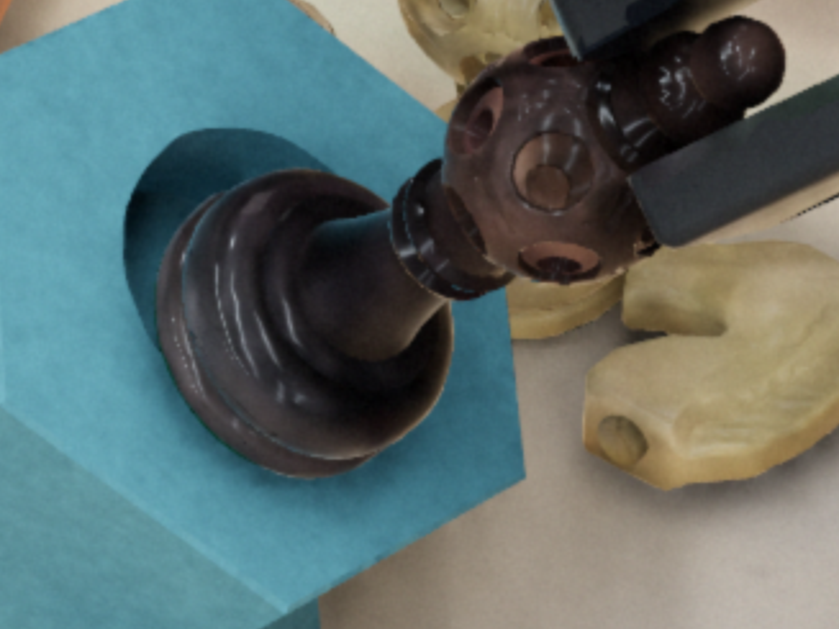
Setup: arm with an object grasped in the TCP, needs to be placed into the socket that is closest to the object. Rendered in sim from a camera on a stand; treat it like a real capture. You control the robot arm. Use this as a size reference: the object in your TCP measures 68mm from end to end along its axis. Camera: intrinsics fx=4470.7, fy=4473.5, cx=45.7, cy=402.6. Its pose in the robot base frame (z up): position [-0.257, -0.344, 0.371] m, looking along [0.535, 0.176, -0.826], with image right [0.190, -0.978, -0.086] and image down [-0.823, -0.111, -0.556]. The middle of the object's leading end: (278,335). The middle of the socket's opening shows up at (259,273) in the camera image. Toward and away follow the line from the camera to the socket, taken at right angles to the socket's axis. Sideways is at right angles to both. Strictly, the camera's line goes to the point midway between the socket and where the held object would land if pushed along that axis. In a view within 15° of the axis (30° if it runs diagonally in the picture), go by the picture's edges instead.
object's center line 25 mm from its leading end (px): (440,236)
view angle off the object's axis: 41°
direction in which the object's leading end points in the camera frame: [-0.52, 0.33, 0.79]
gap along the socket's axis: 2 mm
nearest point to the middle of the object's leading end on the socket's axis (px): (273,263)
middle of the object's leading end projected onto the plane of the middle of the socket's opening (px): (264,344)
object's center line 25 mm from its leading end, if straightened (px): (433,235)
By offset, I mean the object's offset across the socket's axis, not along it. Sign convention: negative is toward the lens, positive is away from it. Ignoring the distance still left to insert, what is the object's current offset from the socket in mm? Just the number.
-4
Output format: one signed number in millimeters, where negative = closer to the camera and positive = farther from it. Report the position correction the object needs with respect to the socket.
4
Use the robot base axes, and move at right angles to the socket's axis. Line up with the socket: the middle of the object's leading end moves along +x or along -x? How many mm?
+x, 7 mm
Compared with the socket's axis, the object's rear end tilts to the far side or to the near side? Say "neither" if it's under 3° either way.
neither
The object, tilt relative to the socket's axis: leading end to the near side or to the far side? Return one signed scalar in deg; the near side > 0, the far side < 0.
+1
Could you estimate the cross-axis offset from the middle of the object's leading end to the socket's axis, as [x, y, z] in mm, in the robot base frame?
[6.7, 1.5, 1.6]
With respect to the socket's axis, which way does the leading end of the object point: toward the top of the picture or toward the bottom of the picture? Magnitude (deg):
up, 1°
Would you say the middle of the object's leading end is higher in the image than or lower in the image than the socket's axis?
lower
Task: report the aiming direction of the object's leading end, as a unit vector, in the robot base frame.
[0.05, 0.61, -0.79]
